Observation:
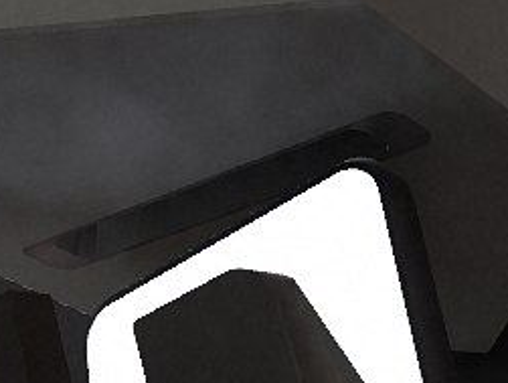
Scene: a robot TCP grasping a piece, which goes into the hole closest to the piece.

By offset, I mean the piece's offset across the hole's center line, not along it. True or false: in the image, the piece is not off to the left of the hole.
True
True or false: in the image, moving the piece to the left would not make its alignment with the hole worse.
True
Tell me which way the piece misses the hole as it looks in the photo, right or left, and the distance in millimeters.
Right, 4 millimeters
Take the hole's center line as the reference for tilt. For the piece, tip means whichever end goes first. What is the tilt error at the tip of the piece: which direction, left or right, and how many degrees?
Left, 10°
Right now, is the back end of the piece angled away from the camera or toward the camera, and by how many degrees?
Toward the camera, 6 degrees
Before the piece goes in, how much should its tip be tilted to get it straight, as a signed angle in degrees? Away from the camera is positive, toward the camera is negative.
-6°
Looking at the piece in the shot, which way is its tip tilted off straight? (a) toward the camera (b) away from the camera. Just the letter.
b
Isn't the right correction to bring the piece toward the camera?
No
